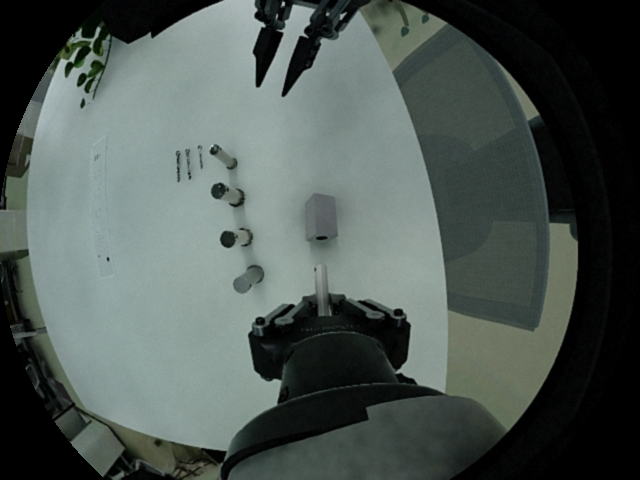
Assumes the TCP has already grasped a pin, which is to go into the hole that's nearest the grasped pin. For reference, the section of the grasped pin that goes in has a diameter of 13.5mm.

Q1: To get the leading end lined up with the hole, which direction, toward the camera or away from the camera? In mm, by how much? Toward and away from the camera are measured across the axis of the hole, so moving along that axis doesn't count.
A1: Hard to tell from this view: probably between 6 mm toward and 10 mm away. I'd look again from closer, or from another side.
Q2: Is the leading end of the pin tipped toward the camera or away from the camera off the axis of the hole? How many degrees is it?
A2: away, 11°
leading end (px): (320, 266)
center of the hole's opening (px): (321, 238)
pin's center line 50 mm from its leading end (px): (323, 312)
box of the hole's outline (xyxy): [315, 236, 327, 239]
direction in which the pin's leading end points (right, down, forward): [-0.05, -0.88, 0.47]
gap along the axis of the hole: 34 mm
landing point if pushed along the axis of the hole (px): (319, 236)
